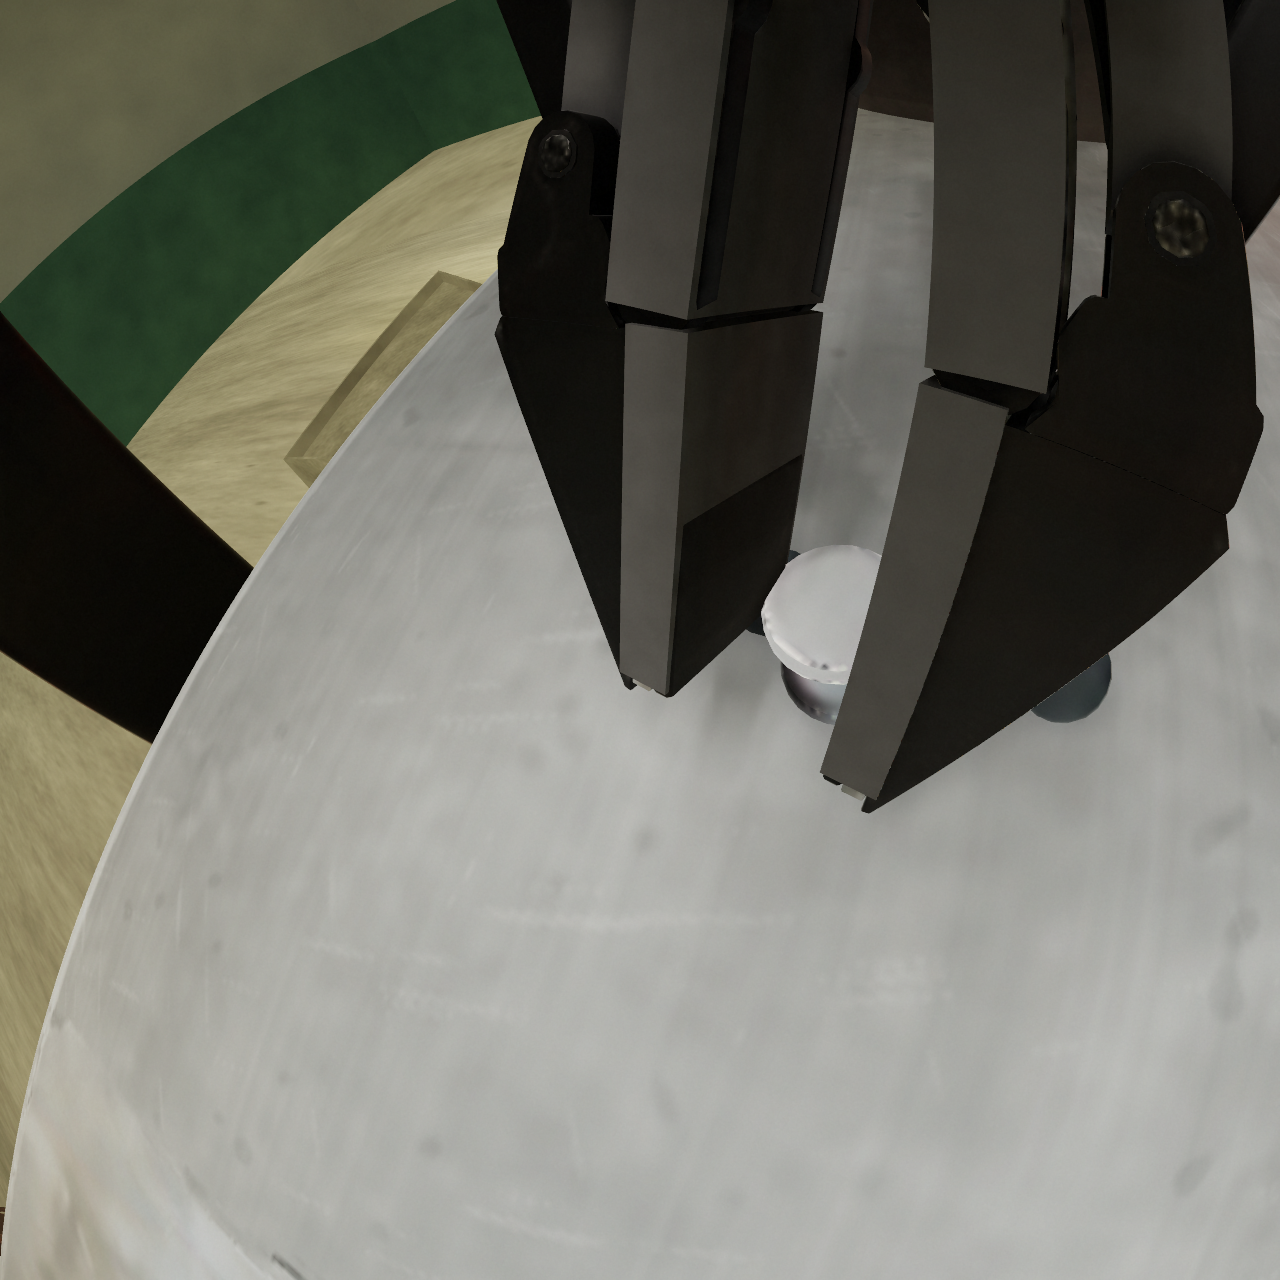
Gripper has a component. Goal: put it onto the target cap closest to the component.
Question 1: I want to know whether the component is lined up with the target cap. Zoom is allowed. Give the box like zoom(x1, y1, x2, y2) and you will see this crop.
zoom(700, 470, 1050, 820)
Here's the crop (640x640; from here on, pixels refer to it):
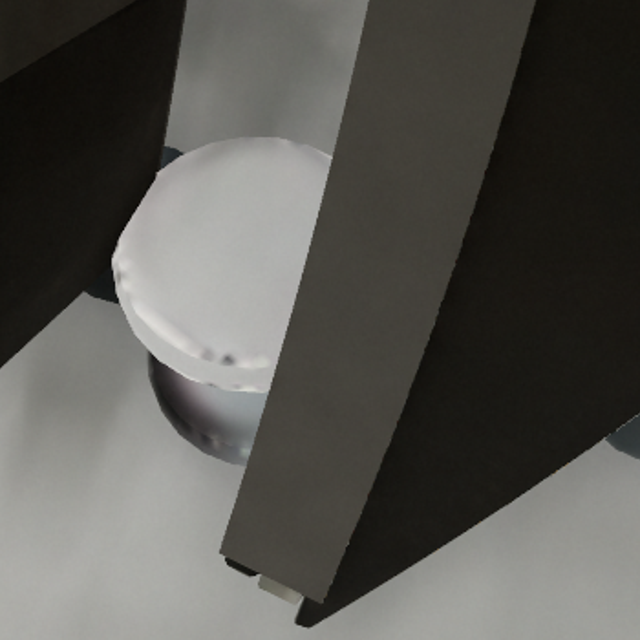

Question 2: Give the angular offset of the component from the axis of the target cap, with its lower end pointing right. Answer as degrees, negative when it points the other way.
0

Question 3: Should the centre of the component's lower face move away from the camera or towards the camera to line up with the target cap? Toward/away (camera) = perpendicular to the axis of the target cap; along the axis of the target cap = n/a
away

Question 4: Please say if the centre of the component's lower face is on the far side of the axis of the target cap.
no

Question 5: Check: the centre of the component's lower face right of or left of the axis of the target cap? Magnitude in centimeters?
left, 0.05 cm
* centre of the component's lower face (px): (254, 266)
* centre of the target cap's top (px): (264, 342)
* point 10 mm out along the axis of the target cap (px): (262, 276)
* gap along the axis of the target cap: 1.46 cm
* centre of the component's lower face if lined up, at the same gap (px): (260, 241)
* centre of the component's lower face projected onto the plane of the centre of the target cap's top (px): (259, 365)
